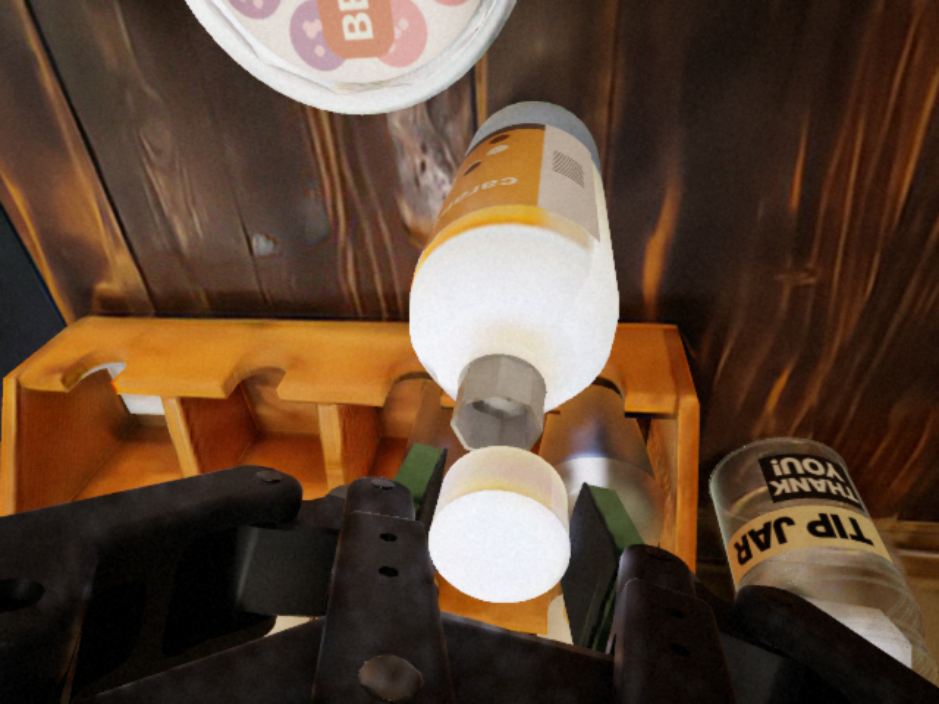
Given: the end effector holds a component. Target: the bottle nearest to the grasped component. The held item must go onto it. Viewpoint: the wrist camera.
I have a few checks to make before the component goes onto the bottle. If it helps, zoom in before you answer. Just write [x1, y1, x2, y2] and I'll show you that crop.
[400, 320, 660, 580]
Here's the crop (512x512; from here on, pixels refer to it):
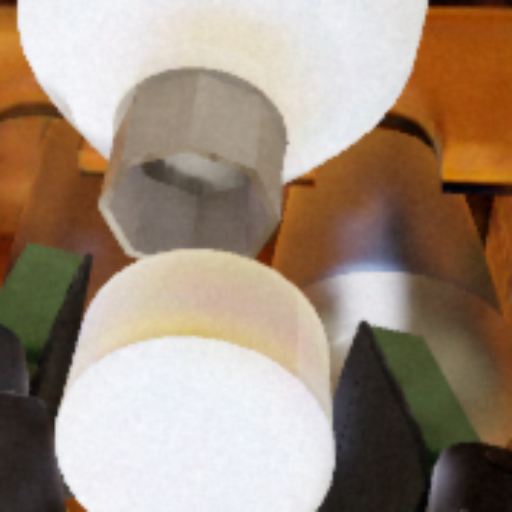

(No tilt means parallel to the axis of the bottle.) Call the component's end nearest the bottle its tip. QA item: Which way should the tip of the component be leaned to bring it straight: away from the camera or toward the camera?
The tip should be leaned 14° toward the camera.

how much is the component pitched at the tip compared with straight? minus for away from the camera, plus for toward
-14°

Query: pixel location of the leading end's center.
(202, 355)

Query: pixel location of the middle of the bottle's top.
(188, 213)

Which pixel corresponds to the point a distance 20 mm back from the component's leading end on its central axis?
(191, 462)

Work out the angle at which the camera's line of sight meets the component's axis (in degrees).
38°

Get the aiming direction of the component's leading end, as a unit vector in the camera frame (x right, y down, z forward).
[0.12, -0.39, 0.91]

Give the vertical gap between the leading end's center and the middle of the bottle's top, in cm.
2.6 cm

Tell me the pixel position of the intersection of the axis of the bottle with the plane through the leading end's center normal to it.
(170, 349)

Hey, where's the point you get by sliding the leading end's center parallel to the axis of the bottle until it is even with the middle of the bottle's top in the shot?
(217, 218)
